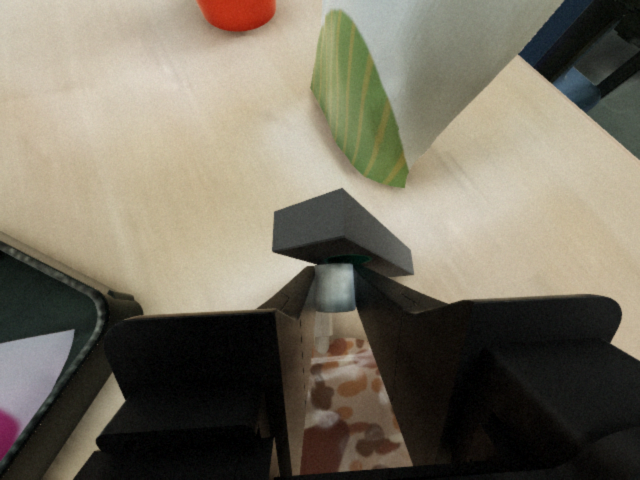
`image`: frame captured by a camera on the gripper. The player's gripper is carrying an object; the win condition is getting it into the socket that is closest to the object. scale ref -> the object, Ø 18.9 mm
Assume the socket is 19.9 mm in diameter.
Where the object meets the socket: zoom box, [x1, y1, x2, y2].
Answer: [270, 180, 410, 320]
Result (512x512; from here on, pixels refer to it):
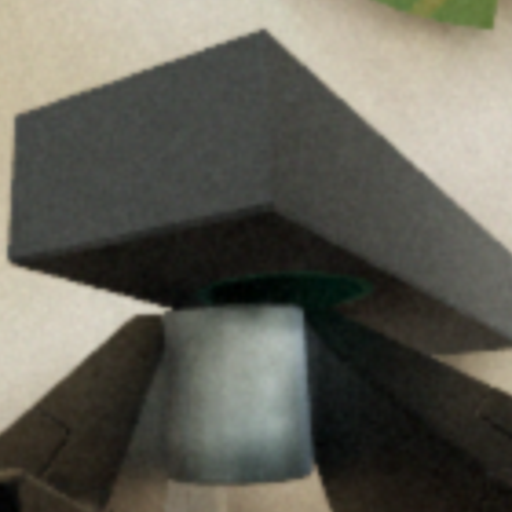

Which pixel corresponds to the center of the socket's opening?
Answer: (283,293)

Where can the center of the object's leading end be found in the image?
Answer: (231,309)

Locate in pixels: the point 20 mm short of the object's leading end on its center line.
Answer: (238,465)

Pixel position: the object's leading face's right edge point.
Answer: (302,306)

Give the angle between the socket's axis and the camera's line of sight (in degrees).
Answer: 77.6 deg

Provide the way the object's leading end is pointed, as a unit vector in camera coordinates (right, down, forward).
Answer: [-0.03, -0.98, 0.21]

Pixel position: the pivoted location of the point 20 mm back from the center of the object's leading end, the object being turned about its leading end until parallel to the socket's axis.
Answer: (236,466)

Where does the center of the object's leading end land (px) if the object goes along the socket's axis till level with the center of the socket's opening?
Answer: (231,301)

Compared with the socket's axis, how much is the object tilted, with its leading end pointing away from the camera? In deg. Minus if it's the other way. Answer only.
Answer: -5.8

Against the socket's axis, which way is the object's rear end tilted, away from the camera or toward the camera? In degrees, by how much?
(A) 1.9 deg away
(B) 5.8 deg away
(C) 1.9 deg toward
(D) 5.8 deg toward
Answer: B

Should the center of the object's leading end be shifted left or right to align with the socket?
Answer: right

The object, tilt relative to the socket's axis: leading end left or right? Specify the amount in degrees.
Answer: left, 0.7 deg

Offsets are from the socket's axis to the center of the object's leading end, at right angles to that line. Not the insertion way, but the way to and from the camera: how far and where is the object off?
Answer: 4 mm too far from the camera
